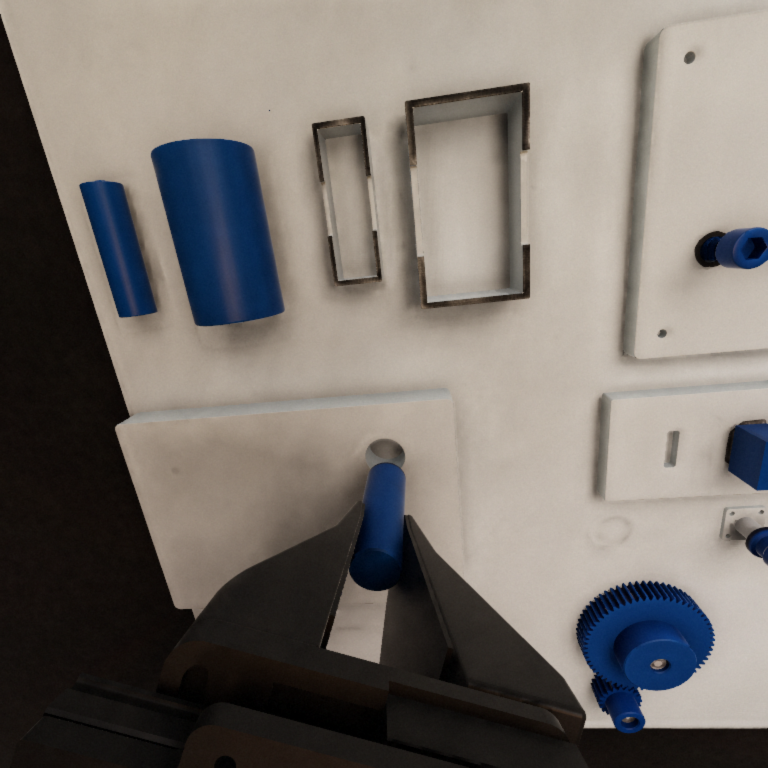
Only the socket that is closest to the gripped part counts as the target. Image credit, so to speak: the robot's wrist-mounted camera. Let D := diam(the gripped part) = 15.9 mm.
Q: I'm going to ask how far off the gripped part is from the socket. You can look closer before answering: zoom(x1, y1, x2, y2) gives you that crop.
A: zoom(280, 390, 500, 610)
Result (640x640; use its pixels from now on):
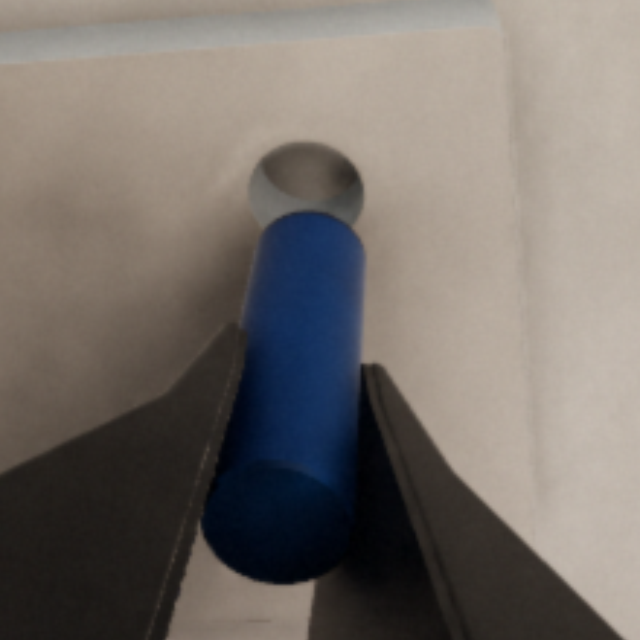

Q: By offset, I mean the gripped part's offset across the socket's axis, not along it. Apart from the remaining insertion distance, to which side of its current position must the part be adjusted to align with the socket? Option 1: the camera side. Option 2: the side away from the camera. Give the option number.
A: 1

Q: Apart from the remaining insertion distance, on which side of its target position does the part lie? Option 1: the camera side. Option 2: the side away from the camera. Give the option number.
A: 2

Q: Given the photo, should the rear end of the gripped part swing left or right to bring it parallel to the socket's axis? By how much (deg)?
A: 0°

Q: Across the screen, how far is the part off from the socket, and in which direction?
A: 1.8 mm to the right

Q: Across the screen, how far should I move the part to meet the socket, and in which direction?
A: 1.8 mm to the left

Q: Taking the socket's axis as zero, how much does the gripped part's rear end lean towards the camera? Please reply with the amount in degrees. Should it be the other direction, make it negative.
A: -1

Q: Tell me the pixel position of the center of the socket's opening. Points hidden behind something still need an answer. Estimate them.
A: (305, 194)

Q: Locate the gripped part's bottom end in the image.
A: (310, 258)

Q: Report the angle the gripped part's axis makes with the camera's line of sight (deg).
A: 32

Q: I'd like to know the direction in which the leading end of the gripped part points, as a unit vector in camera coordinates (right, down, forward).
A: [0.07, -0.32, 0.94]

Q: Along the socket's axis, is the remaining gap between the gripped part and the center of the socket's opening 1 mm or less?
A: no

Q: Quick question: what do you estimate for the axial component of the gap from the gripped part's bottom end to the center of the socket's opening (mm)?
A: 11.3

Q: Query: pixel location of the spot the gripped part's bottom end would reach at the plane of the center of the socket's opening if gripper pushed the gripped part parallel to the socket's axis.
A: (314, 218)

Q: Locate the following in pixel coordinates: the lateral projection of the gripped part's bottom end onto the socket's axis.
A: (300, 233)
